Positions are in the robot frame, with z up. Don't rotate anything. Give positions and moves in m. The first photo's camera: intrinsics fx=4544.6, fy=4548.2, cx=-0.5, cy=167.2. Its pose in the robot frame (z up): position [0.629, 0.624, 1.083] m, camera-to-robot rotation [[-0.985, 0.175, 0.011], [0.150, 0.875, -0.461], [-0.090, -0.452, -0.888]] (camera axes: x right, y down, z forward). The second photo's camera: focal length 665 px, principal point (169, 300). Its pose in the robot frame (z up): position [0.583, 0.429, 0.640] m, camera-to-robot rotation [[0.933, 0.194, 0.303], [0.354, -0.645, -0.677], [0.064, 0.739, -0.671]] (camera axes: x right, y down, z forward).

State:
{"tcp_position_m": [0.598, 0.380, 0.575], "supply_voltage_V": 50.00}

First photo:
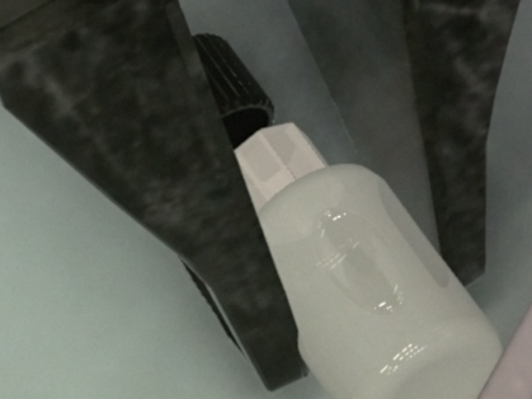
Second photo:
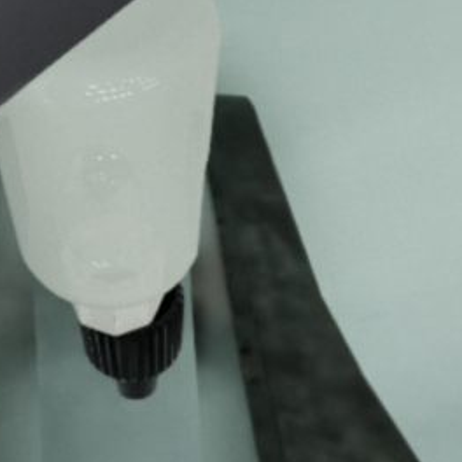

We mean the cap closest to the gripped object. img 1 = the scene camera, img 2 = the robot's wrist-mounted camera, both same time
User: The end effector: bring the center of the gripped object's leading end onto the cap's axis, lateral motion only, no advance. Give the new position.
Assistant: [0.599, 0.380, 0.567]
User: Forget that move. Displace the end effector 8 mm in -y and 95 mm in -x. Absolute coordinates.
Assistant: [0.503, 0.372, 0.575]
